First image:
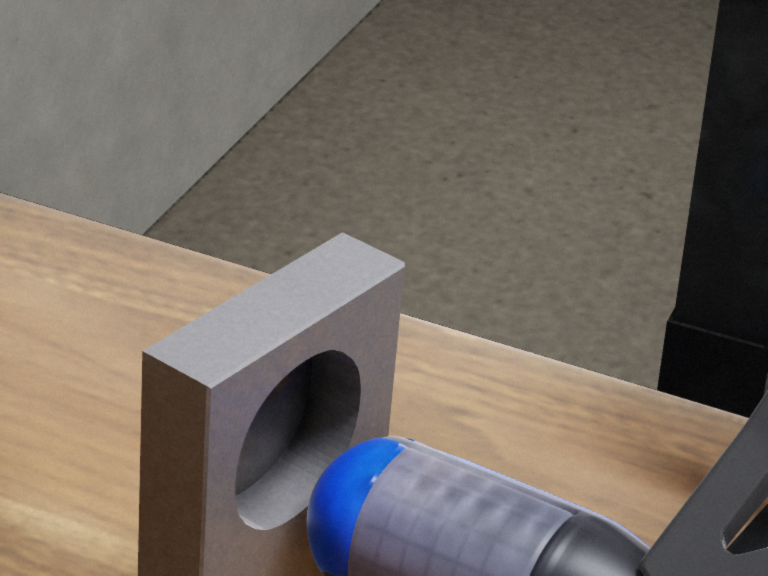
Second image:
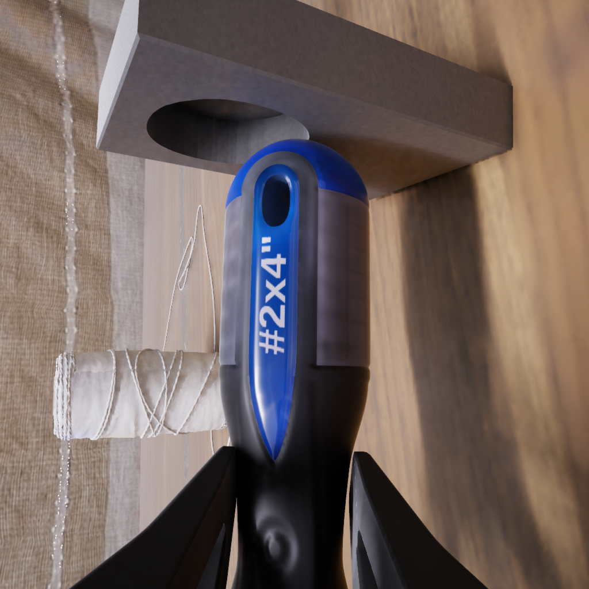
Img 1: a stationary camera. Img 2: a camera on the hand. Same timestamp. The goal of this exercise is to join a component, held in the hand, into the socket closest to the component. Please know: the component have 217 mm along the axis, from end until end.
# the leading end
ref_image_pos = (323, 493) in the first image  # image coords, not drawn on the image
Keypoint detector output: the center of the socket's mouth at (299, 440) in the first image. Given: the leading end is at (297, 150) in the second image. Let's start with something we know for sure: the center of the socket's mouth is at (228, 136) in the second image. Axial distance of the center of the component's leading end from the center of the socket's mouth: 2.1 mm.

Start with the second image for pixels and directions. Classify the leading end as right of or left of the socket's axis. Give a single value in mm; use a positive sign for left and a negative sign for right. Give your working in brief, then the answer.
Leading end at (297, 150), socket at (228, 136)
Gap along the axis ≈ 2.1 mm
Pushed straight in, it lands at (298, 141)
Its miss has a component of 69.5 px right
Scale that way ≈ 4.14 px/mm
Offset = 69.5 / 4.14 = 16.8 mm
So: -16.8

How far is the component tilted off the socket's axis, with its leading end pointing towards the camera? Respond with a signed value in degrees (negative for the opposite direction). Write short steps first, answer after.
If it were straight, the component would be seen about 69° from end-on
It's seen about 63° from end-on
Its tail end leans 69 - 63 = 6° towards the camera, so its leading end points away from the camera
So: -6
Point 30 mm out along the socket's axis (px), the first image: (423, 508)
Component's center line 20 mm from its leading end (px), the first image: (409, 530)
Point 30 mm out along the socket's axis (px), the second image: (223, 260)
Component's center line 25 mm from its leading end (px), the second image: (295, 249)
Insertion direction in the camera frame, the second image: [0.03, -1.00, 0.07]
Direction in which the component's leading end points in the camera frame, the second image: [0.02, -0.98, 0.17]
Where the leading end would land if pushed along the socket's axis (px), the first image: (315, 489)
